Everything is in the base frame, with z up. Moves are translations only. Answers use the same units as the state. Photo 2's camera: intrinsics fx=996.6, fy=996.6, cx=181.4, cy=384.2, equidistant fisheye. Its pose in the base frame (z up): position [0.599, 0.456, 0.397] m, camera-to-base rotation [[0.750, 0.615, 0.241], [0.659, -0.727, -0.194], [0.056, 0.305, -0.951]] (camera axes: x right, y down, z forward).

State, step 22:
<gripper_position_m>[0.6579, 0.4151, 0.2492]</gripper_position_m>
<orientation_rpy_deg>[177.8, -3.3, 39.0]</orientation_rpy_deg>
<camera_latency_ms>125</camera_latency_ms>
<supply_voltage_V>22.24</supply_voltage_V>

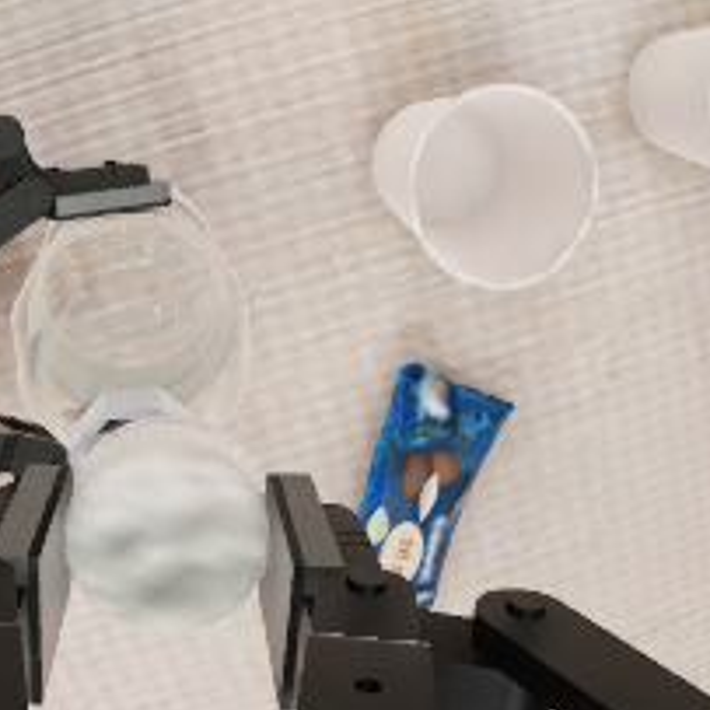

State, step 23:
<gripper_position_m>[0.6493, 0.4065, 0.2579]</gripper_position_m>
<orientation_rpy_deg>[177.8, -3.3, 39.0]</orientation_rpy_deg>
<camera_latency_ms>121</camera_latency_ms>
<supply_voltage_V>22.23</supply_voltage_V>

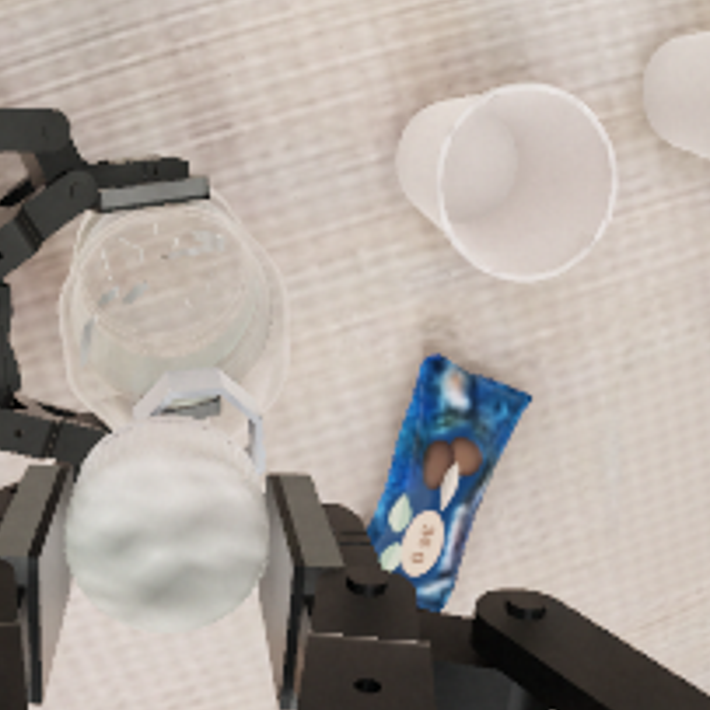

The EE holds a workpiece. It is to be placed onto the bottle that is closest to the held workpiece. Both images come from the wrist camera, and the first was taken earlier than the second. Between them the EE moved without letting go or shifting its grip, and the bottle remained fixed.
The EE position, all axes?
[0.6493, 0.4065, 0.2579]
